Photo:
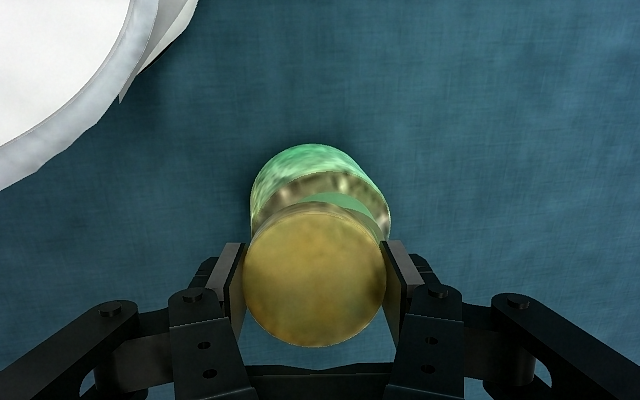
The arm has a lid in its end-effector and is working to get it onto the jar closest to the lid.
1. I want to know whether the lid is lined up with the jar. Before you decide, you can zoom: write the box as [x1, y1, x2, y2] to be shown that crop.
[170, 130, 440, 400]
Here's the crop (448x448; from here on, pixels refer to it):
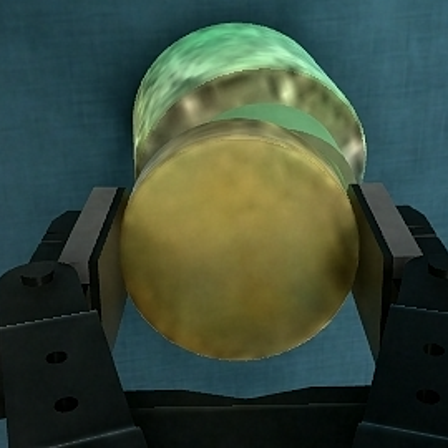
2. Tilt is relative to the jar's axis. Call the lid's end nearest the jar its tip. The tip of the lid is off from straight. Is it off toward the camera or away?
away
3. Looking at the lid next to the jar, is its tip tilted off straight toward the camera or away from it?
Its tip is tilted off away from the camera.
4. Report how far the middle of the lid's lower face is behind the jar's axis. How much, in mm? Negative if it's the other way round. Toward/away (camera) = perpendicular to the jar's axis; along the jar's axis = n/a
-6
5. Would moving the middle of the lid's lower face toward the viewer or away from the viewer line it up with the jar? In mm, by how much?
away, 6 mm
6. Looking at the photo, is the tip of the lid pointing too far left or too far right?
It's pointing too far right.
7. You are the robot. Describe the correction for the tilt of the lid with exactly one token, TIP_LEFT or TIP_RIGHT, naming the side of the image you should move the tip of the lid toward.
TIP_LEFT
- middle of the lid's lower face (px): (238, 225)
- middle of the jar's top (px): (268, 211)
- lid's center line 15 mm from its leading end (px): (239, 254)
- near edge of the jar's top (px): (243, 134)
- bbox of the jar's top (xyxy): [175, 128, 358, 286]
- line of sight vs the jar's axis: 35°
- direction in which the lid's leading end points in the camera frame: [-0.02, -0.24, 0.97]
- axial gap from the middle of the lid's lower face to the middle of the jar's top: 9 mm
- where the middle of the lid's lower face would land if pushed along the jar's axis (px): (231, 202)
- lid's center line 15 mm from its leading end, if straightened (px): (251, 268)
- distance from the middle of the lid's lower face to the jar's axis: 9 mm
